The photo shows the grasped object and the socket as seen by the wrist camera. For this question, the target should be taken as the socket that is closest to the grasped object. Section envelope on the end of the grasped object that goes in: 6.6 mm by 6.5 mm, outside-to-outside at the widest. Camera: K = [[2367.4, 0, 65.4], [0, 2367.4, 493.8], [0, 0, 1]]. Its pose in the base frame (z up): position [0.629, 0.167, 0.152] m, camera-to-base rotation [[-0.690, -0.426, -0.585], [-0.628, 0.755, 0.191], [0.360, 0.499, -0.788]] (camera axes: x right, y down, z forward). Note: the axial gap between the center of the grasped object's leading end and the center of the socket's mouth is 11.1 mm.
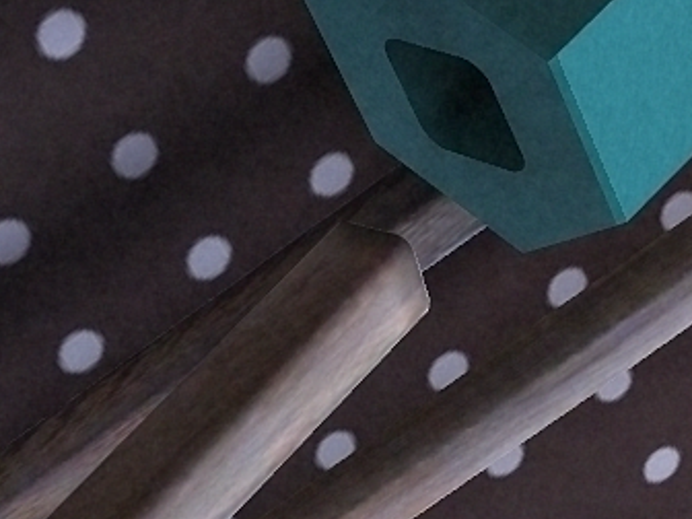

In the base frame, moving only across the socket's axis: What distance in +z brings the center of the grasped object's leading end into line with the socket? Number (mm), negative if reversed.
-3
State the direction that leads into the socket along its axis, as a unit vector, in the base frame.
[-0.31, -0.92, -0.25]
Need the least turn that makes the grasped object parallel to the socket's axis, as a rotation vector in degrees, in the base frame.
[-9, 1, 7]
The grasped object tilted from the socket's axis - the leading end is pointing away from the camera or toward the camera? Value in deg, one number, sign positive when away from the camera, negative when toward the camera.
11
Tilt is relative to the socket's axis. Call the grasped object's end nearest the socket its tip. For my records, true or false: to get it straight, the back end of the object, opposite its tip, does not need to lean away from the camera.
False
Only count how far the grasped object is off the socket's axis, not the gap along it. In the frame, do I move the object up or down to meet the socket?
up
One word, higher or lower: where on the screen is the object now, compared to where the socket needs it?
lower
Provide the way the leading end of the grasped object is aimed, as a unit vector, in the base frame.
[-0.41, -0.82, -0.40]
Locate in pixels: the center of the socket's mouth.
(454, 105)
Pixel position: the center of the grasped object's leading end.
(386, 262)
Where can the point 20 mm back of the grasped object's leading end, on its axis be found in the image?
(189, 463)
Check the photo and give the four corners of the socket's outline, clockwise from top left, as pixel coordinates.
(375, 32), (481, 63), (533, 179), (429, 144)
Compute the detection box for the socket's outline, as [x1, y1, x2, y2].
[375, 32, 533, 179]
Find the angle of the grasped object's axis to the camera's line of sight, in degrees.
57°
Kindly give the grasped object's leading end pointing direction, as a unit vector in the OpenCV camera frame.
[0.65, -0.65, 0.40]
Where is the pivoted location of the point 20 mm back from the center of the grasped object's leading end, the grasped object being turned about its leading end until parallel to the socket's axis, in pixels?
(170, 475)
